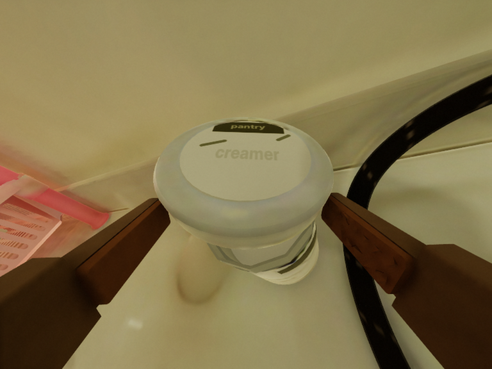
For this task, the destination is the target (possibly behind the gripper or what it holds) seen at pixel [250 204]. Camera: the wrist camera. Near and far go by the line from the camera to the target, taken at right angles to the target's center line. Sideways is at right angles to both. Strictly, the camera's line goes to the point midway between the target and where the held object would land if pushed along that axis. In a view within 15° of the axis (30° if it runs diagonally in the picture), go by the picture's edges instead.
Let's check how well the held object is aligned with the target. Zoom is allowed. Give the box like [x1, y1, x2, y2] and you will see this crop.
[120, 60, 360, 300]
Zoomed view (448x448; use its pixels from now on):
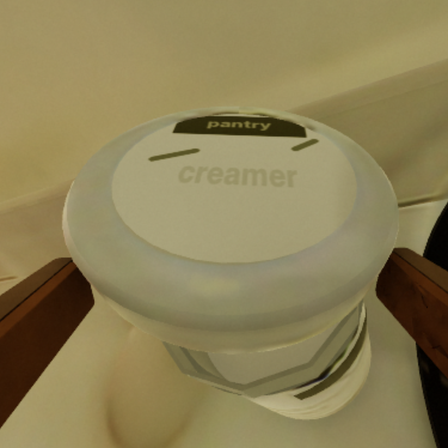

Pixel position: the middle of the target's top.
[244, 269]

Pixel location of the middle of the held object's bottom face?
[233, 212]

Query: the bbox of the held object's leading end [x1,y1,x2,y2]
[88, 141, 378, 355]

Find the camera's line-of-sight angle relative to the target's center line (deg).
37.7

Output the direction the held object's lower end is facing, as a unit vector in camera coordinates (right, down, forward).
[0.01, 0.67, 0.75]

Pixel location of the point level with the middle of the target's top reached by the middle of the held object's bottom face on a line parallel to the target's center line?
[256, 255]

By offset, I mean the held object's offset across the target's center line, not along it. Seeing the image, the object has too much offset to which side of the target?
The right

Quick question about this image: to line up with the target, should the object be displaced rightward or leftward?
It should be displaced leftward.

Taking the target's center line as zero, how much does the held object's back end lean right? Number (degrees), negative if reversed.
18.9

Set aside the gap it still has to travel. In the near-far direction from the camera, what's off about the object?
It's too far from the camera.

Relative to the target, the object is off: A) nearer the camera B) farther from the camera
B

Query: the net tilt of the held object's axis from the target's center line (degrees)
20.4
